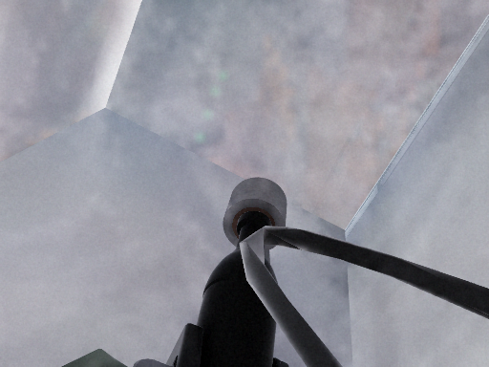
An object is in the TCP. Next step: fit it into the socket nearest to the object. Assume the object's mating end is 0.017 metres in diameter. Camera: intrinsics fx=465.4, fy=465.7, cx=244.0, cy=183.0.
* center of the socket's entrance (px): (253, 226)
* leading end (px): (254, 222)
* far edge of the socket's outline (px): (250, 241)
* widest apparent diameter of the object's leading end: 34 px
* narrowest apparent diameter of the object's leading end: 26 px
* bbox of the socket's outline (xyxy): [236, 210, 271, 241]
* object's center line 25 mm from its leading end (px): (248, 259)
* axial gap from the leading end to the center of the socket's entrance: 4.2 mm
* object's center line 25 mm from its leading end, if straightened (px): (249, 249)
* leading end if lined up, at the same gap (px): (252, 230)
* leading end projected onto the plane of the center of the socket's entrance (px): (255, 218)
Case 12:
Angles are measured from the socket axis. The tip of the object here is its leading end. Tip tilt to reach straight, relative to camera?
12.7° away from the camera.
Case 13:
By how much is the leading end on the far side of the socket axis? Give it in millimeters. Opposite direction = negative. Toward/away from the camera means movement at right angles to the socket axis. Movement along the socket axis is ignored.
-4.5
